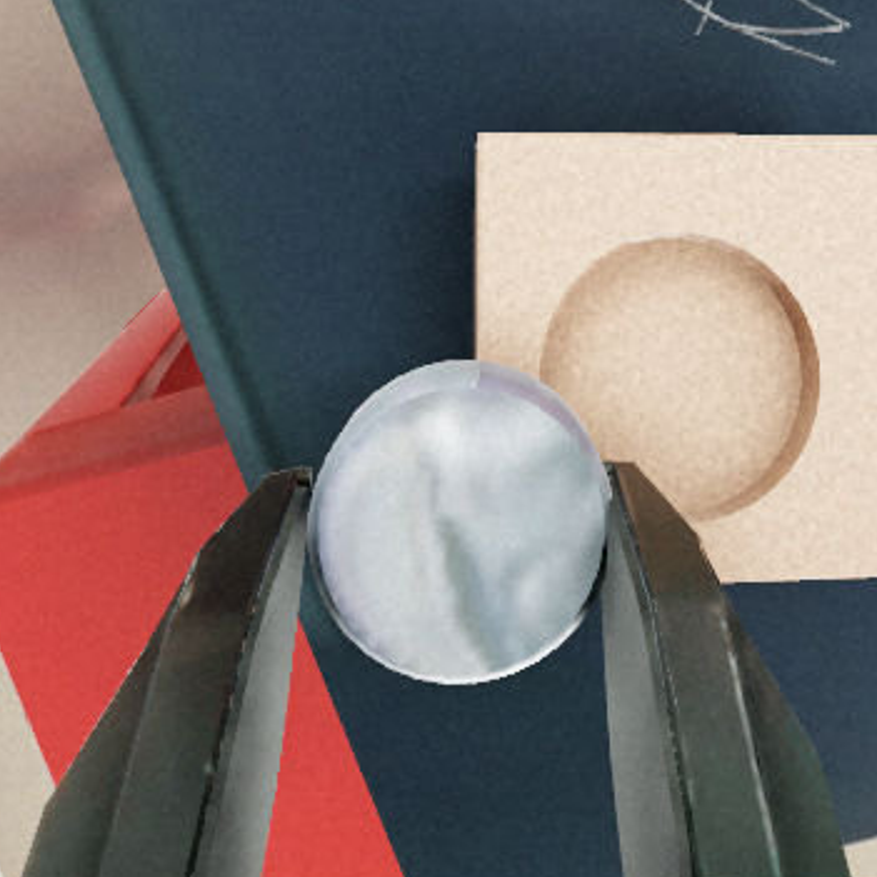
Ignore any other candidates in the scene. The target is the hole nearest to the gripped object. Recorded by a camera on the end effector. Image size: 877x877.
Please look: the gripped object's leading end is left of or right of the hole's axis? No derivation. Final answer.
left

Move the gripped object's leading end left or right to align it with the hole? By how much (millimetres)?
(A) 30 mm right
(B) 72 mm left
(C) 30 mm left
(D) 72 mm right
A

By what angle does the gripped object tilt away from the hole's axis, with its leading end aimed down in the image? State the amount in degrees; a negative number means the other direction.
-7

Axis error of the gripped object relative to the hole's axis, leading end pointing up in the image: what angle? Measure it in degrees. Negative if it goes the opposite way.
+7

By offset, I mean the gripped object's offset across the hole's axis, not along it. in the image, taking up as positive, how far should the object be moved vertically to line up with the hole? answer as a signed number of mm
+16 mm

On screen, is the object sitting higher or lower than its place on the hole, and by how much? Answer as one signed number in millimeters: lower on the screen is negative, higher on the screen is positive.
-16 mm

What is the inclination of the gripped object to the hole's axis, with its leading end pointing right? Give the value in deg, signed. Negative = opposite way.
+1
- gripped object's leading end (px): (464, 498)
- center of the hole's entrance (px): (681, 375)
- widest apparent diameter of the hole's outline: 293 px
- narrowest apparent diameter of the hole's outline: 279 px
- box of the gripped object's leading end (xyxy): [322, 359, 602, 639]
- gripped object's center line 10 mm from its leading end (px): (463, 522)
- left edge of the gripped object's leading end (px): (322, 500)
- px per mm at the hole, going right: 7.0
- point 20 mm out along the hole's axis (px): (718, 382)
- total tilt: 7°
